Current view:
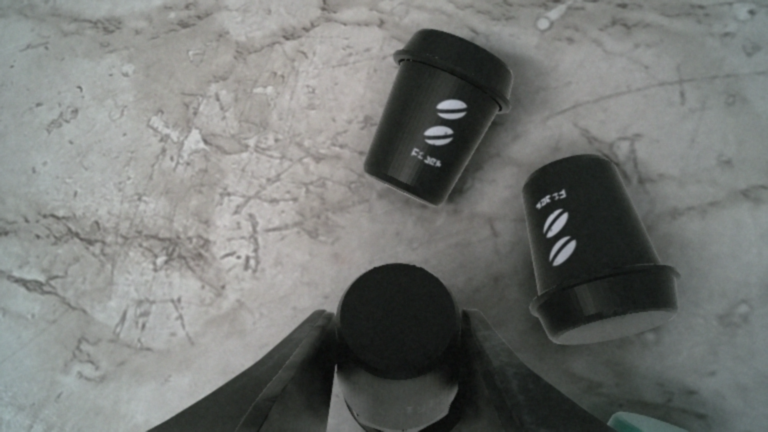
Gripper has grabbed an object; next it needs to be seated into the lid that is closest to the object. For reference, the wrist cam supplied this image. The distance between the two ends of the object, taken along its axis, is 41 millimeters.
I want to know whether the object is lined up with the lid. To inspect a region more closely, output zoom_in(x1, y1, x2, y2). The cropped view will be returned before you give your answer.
zoom_in(270, 192, 510, 432)
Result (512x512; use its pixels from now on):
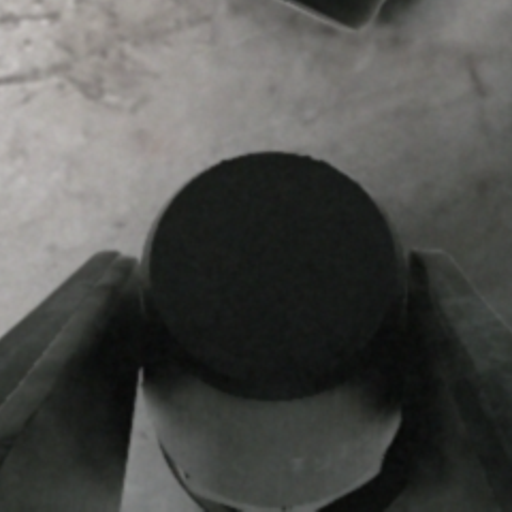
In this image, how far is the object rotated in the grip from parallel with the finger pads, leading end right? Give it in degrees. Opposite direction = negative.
-1
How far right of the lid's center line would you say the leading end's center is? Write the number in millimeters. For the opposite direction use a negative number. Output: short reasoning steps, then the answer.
Leading end at (275, 391), lid at (289, 390)
Gap along the axis ≈ 6.8 mm
Pushed straight in, it lands at (284, 390)
Its miss has a component of 4.6 px left
Scale that way ≈ 7.83 px/mm
Offset = 4.6 / 7.83 = 0.6 mm
Answer: -0.6
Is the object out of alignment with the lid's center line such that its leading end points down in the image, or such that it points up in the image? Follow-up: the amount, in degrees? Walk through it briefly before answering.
Leading end at (275, 391)
30 mm back along its center line: (273, 301)
If it were straight, that would be at (221, 394)
The difference has a component of 93.5 px up in the image
At about 10.19 px/mm, that's 93.5 / 10.19 = 9.2 mm
Its back end leans asin(9.2 / 30) = 18° that way, so its leading end points down in the image
Answer: down, 18°
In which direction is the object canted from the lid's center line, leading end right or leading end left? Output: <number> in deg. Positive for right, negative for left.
-9
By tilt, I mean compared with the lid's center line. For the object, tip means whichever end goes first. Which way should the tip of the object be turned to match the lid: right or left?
Right
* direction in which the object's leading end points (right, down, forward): [0.03, 0.53, 0.85]
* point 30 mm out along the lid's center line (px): (241, 393)
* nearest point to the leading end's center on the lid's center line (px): (279, 391)
